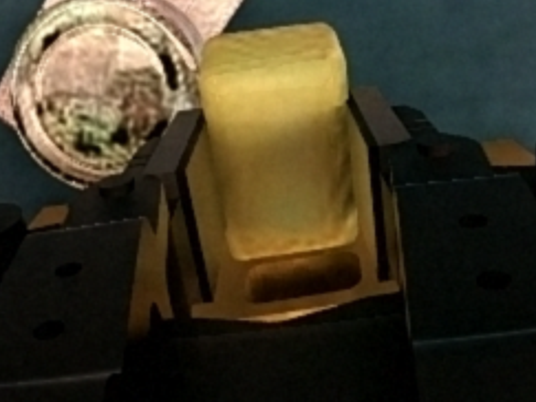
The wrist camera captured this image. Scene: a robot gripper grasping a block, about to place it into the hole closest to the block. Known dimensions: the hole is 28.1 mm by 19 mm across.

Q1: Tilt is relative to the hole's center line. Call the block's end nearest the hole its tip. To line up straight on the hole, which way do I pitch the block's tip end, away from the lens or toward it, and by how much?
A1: Toward the lens, 9.6°
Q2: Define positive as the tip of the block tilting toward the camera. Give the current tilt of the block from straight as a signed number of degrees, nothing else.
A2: -9.6
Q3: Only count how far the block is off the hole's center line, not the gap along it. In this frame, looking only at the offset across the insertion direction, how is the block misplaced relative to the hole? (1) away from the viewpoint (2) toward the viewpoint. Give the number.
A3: 2
